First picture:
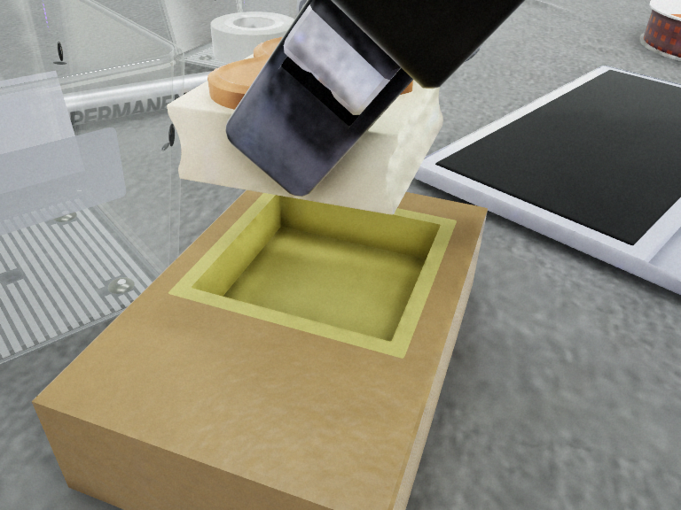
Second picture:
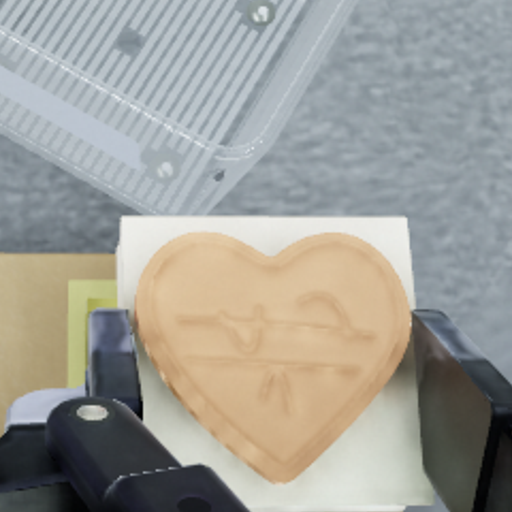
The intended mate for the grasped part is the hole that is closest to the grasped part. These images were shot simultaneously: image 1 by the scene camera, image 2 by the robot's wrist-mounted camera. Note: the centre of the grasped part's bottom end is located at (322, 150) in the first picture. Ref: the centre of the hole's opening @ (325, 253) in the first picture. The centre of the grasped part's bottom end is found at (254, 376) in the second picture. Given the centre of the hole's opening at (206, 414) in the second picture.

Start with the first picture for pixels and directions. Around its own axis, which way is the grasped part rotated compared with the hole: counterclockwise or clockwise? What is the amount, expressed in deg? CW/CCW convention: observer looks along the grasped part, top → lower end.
counterclockwise, 1 deg
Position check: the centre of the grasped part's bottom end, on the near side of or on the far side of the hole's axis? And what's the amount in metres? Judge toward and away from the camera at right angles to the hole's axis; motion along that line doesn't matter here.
far side, 0.0066 m
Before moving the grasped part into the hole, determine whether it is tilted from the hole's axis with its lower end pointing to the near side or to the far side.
near side
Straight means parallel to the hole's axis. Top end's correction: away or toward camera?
toward
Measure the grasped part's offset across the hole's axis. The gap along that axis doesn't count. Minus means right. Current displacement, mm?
1.2 mm
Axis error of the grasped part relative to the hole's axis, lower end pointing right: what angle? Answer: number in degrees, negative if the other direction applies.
+2
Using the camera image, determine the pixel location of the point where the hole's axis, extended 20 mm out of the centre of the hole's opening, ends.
(326, 188)
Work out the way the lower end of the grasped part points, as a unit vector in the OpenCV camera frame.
[0.00, 0.83, 0.56]
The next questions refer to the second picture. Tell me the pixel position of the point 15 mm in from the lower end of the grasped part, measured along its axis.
(270, 358)
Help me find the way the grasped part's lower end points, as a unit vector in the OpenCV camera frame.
[-0.04, 0.26, 0.97]
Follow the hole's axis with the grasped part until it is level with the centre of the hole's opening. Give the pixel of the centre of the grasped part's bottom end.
(232, 398)
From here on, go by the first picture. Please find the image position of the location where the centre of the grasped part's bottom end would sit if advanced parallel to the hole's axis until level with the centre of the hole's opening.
(321, 239)
